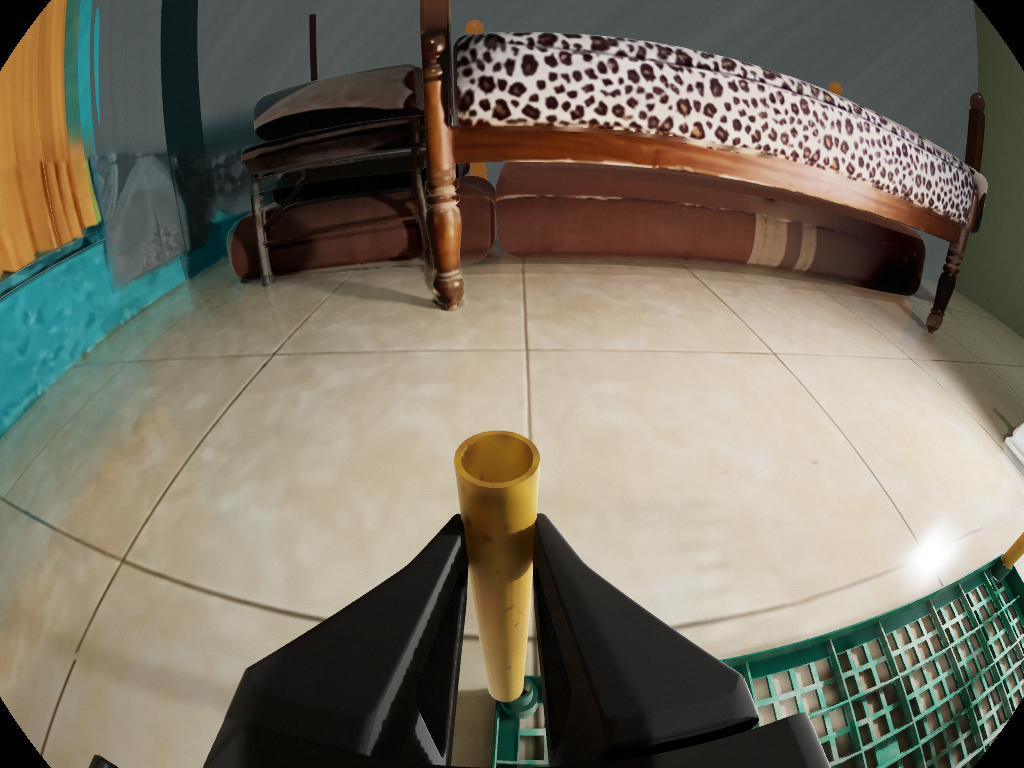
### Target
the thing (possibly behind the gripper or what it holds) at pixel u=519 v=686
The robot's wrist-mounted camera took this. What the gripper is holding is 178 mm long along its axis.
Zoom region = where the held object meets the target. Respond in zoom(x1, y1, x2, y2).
zoom(450, 630, 550, 730)
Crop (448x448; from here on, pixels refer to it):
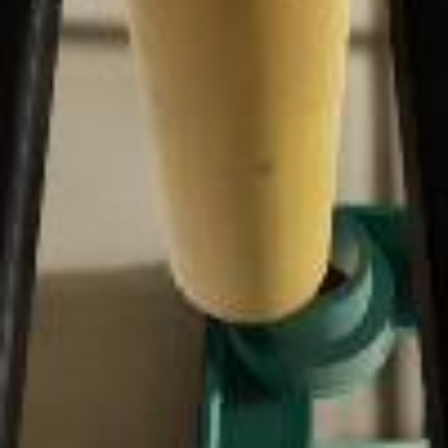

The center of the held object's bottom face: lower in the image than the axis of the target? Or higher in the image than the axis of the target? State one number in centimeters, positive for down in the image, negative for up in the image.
0.05

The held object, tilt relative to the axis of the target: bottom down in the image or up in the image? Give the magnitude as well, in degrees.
down, 1.8 degrees

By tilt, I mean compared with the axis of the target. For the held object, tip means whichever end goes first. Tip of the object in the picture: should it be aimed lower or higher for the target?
higher
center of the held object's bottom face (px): [248, 253]
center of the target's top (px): [309, 254]
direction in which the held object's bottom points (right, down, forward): [0.00, 0.85, 0.53]

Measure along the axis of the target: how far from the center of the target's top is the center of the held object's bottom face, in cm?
Can't tell exactly from nearly end-on: about 0.00 to 1.90 cm. A side view would settle it.
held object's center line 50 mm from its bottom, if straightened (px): [236, 139]
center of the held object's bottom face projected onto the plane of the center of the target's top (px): [249, 258]
